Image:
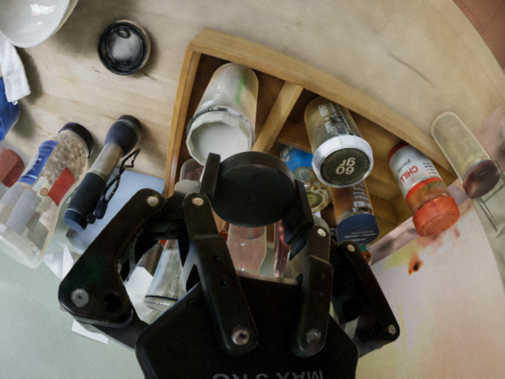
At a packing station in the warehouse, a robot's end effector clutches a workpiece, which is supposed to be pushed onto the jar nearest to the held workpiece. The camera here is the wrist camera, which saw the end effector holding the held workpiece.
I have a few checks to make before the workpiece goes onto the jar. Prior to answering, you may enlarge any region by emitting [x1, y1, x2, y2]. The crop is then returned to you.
[140, 80, 370, 310]
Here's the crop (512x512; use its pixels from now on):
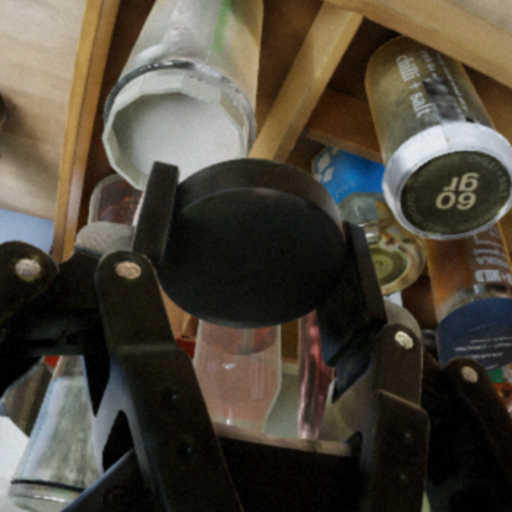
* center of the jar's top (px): (173, 148)
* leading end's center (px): (249, 236)
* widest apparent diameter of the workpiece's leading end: 184 px
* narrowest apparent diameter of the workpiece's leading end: 141 px
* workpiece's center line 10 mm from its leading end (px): (250, 262)
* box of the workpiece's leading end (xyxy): [157, 157, 341, 299]
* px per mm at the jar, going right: 3.3
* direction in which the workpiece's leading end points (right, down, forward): [-0.02, -0.67, 0.75]
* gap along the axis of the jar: 27.0 mm
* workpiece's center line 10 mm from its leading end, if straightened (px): (247, 265)
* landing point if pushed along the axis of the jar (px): (254, 169)
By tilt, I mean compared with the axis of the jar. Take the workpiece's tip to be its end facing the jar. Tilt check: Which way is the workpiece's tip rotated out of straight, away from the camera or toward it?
The tip is rotated 8° away from the camera.
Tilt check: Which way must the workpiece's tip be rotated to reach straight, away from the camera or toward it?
The tip must be rotated 8° toward the camera.
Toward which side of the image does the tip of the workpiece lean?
Left
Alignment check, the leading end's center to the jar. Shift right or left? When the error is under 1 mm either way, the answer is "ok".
left
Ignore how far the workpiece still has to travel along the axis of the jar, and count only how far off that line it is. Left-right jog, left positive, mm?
25.0 mm
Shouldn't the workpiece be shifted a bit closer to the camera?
Yes
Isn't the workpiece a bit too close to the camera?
No
